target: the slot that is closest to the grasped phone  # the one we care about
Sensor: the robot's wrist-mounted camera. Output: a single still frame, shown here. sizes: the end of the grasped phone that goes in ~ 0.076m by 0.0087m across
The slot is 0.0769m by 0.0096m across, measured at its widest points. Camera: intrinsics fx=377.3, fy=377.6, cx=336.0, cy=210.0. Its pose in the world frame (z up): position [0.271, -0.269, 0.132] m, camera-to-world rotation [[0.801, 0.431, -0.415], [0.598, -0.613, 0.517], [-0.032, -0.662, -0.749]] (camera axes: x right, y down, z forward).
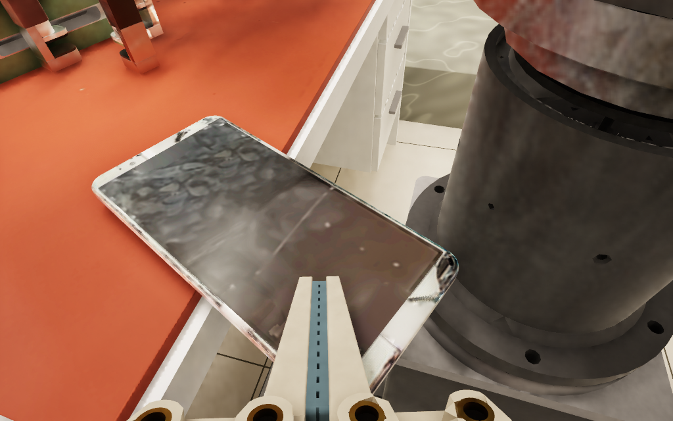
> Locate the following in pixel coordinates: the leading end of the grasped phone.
(158, 149)
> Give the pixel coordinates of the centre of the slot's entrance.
(51, 30)
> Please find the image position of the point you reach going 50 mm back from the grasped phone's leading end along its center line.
(219, 193)
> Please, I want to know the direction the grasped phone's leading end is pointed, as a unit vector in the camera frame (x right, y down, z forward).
[-0.77, -0.49, 0.42]
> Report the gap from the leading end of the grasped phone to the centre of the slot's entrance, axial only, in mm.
166.7 mm
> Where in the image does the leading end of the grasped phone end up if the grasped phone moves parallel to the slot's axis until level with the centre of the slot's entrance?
(15, 63)
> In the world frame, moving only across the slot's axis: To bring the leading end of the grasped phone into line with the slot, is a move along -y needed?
no
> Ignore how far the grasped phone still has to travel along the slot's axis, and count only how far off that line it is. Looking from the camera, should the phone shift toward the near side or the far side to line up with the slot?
Far side
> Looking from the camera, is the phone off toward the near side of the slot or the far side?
Near side
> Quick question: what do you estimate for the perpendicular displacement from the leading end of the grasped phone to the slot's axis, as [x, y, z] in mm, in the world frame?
[0.0, 32.5, 11.5]
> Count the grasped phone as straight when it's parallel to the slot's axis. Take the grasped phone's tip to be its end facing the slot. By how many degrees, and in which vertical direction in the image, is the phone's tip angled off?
4° up
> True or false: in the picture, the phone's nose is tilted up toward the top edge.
True
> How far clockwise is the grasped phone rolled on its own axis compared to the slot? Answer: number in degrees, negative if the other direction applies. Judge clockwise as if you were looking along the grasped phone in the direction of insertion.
+2
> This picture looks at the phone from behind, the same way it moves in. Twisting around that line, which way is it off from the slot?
Clockwise.
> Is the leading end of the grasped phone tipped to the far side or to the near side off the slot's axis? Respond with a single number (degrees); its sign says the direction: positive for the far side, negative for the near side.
0
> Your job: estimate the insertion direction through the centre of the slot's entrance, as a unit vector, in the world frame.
[-1.00, 0.00, 0.00]
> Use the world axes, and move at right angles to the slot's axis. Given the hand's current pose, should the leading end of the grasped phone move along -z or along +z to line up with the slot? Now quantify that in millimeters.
+z, 11.5 mm
